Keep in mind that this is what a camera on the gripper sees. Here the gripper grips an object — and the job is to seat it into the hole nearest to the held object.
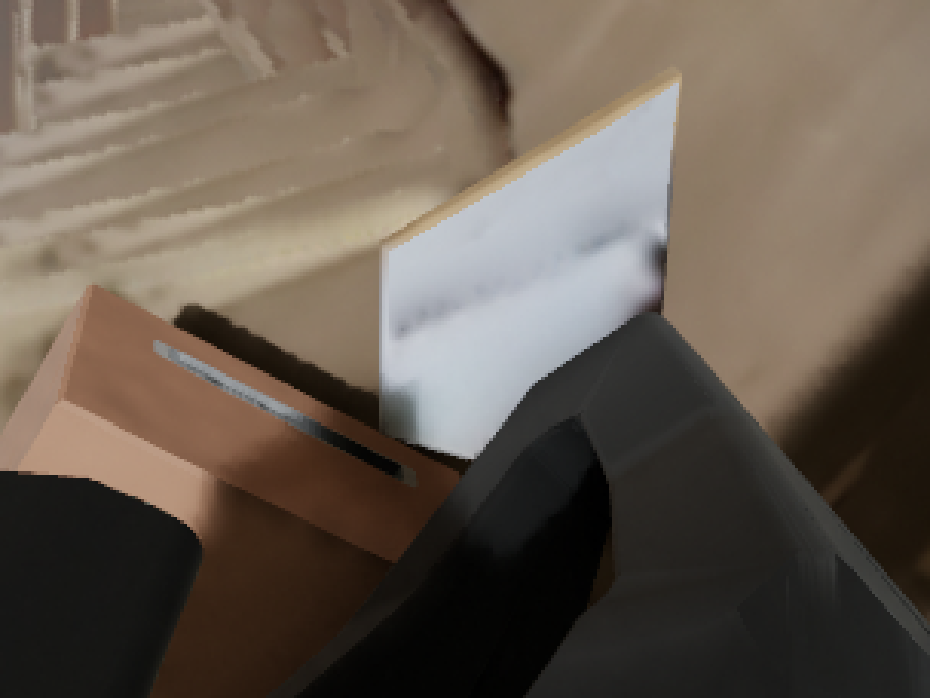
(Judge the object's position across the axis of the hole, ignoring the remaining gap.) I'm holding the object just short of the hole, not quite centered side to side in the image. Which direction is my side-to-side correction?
Leftward.

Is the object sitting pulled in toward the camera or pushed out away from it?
Pulled in toward the camera, 4.7 mm.

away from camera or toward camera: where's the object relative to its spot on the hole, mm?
toward camera, 4.7 mm

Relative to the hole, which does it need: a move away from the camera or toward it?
away
